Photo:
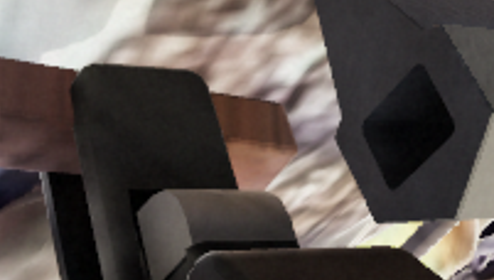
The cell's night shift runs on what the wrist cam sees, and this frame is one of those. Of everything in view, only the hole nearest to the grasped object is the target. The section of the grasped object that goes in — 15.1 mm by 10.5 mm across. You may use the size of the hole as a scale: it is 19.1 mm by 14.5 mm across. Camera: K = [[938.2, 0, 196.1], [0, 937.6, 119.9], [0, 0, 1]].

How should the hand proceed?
Tilt the grasped object's back end 6° down in the image and 4° closer to the camera, pivoting on its leading end. Twist it 3° counterclockwise, as seen from its back end. Move the grasped object 4.2 mm up in the image and 13.0 mm closer to the camera. Then push it straight in.
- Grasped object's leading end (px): (275,151)
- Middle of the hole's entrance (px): (405,127)
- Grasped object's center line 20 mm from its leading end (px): (172,139)
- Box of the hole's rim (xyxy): [357, 59, 459, 193]
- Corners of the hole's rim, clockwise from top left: (420,59), (459,128), (391,193), (357,127)
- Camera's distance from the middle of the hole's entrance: 16.5 cm
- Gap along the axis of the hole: 18.1 mm
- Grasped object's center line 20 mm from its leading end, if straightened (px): (177,151)
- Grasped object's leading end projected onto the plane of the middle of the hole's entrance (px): (353,151)
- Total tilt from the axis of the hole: 7°
